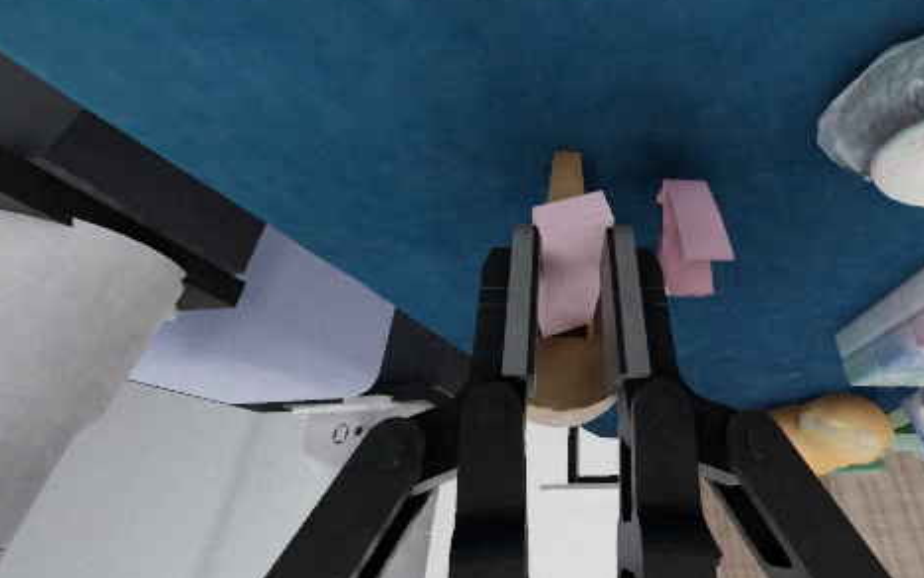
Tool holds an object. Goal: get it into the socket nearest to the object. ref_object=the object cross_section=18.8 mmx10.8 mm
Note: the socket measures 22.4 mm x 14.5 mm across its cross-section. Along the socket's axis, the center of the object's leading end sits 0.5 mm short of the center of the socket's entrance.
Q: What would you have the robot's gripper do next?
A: Twist the object 19° clockwise, as seen from its rear end. Then guide it straight in.

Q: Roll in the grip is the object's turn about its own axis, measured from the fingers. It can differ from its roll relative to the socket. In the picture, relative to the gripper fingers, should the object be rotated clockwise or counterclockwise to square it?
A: It should be rotated clockwise.
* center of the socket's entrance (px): (563, 317)
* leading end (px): (563, 316)
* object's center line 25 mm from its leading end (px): (566, 291)
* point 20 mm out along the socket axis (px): (564, 297)
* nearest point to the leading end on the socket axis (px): (563, 317)
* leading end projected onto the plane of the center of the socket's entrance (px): (563, 316)
